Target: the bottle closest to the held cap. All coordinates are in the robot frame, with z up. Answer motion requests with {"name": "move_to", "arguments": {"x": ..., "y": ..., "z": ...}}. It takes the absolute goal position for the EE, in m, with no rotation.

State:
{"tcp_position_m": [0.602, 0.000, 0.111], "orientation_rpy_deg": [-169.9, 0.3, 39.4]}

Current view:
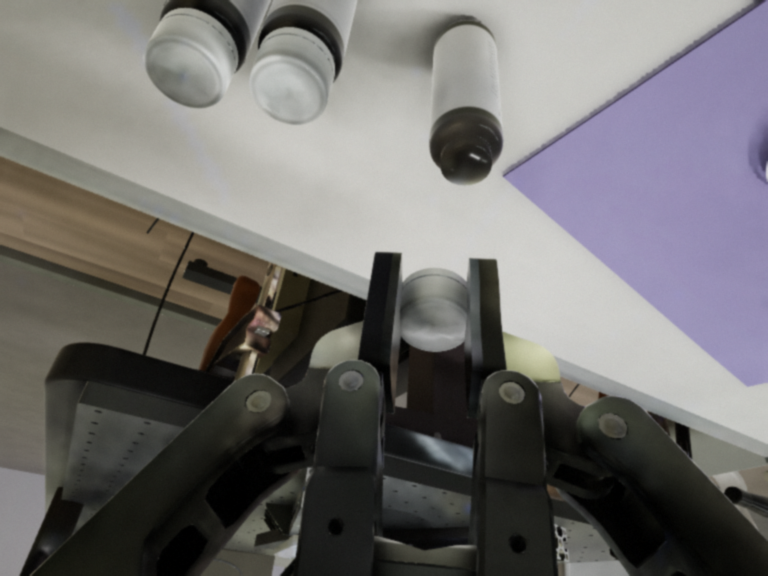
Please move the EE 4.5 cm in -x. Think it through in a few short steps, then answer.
Now at [0.602, 0.000, 0.111]
Move by [-0.045, 0.000, 0.000]
x: 0.602 - 0.045 = 0.557
y: 0.000 + 0.000 = 0.000
z: 0.111 + 0.000 = 0.111
So: {"name": "move_to", "arguments": {"x": 0.557, "y": 0.000, "z": 0.111}}
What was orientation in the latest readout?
[-169.9, 0.3, 39.4]
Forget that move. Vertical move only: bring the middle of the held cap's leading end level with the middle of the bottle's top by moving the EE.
{"name": "move_to", "arguments": {"x": 0.602, "y": 0.000, "z": 0.071}}
